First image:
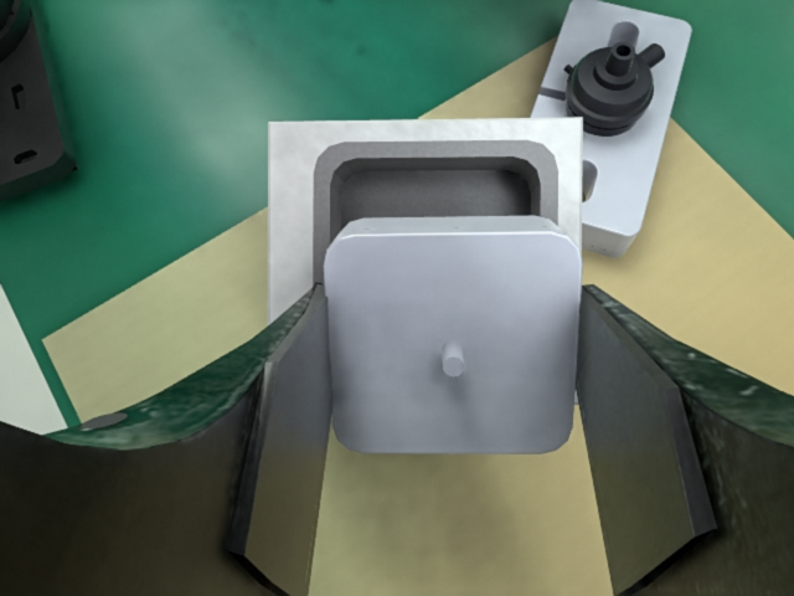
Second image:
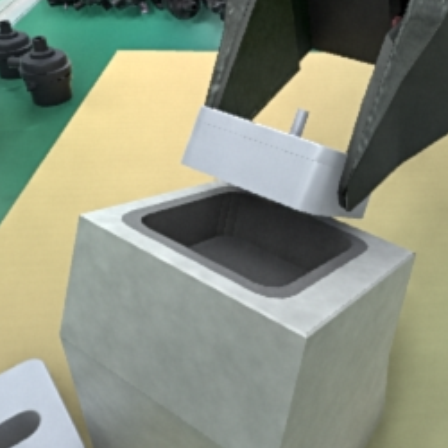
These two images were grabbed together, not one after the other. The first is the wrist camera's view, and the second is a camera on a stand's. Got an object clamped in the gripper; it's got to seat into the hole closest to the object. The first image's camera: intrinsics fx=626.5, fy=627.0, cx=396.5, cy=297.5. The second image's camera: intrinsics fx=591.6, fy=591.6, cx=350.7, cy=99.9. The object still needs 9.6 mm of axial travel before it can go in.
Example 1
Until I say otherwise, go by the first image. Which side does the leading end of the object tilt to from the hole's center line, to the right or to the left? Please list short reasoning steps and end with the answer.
Leading end at x=448, y=319
30 mm back along its center line: x=453, y=365
If it were straight, that would be at x=449, y=326
The difference has a component of 4.0 px to the right
At about 4.89 px/mm, that's 4.0 / 4.89 = 0.8 mm
Its rear end leans asin(0.8 / 30) = 2° that way, so its leading end points to the left
So: Left

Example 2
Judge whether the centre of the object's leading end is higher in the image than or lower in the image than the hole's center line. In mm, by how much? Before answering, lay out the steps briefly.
Leading end at x=448, y=319, hole at x=433, y=256
Gap along the axis ≈ 9.6 mm
Pushed straight in, it lands at x=448, y=317
Its miss has a component of 61.0 px toward the bottom of the picture
Scale that way ≈ 3.74 px/mm
Offset = 61.0 / 3.74 = 16.3 mm
So: 16.3 mm lower

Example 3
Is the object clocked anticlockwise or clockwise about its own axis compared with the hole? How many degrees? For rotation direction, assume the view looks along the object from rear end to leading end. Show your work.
Across its leading end, its midline runs from x=340, y=320 to x=558, y=318
Matched to the hole, that would run from x=340, y=319 to x=558, y=320
So it's rolled about 1° anticlockwise
So: 1° anticlockwise

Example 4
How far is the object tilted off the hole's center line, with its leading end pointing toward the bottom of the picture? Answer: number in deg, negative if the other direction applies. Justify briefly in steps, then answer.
Leading end at x=448, y=319
30 mm back along its center line: x=453, y=365
If it were straight, that would be at x=449, y=326
The difference has a component of 39.0 px toward the bottom of the picture
At about 4.87 px/mm, that's 39.0 / 4.87 = 8.0 mm
Its rear end leans asin(8.0 / 30) = 15° that way, so its leading end points toward the top of the picture
So: -15
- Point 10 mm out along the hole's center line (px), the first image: x=432, y=254
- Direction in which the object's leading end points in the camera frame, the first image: [0.05, -0.28, 0.96]
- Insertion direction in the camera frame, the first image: [0.08, -0.01, 1.00]
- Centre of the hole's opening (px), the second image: x=251, y=231
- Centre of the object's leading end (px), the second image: x=275, y=191
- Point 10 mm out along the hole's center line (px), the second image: x=258, y=203
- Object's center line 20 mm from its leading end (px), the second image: x=293, y=138
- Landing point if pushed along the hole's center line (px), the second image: x=270, y=216

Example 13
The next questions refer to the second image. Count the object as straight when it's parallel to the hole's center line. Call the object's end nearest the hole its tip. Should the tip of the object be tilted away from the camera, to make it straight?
Yes
